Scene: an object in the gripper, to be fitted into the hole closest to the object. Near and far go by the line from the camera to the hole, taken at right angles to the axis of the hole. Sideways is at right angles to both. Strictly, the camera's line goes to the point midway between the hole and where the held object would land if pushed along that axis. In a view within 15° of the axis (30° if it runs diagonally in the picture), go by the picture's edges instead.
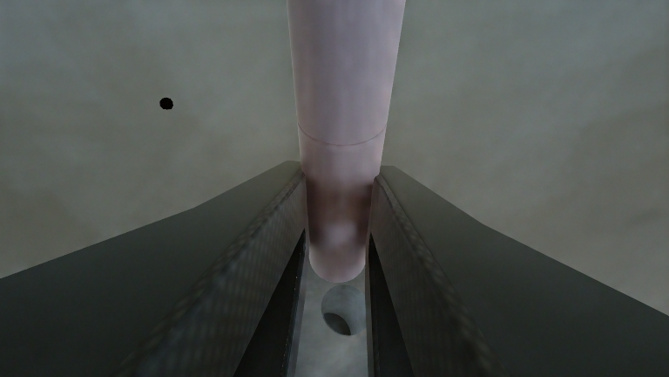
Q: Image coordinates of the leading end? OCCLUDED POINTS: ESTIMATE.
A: (337, 257)
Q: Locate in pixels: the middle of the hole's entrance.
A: (346, 309)
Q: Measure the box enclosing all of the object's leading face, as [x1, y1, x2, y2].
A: [309, 233, 365, 283]
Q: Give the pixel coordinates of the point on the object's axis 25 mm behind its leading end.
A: (339, 188)
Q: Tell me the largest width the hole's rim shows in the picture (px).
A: 53
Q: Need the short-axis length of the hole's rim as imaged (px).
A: 47
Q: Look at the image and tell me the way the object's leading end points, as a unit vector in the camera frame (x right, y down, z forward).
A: [-0.01, 0.65, 0.76]
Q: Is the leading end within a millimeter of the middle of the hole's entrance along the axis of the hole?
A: No
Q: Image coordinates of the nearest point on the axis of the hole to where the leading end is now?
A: (365, 278)
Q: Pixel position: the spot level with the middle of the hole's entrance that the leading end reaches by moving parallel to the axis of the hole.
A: (322, 290)
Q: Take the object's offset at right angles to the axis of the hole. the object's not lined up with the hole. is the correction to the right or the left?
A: to the right
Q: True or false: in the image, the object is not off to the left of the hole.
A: False
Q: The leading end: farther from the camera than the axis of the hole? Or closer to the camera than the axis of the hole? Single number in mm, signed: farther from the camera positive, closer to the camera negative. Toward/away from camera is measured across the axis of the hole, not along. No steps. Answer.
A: 1.1
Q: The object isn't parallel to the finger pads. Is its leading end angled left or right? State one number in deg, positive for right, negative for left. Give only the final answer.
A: 0
